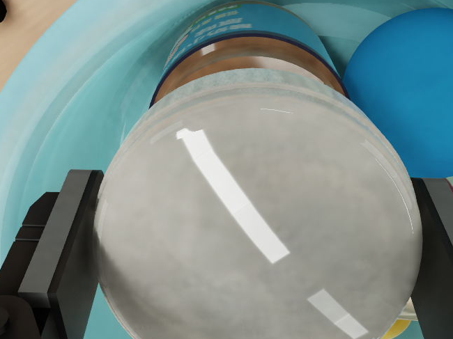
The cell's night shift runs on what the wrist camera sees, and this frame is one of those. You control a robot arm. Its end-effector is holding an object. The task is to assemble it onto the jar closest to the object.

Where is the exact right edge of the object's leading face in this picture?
(398, 204)
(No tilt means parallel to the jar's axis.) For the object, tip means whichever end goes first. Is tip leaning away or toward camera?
away
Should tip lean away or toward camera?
toward
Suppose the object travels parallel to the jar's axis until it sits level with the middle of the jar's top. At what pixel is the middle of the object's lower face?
(249, 143)
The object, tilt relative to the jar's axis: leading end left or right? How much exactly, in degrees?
left, 1 degree
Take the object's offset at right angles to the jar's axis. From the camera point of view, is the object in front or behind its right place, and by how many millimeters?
In front, 4 mm
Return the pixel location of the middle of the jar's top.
(250, 153)
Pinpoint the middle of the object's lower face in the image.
(251, 210)
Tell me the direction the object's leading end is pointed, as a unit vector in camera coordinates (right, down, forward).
[0.03, -0.33, 0.94]
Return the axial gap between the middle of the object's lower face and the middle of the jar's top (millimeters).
37 mm
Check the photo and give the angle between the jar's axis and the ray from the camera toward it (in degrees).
27 degrees
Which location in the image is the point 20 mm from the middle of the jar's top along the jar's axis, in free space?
(251, 187)
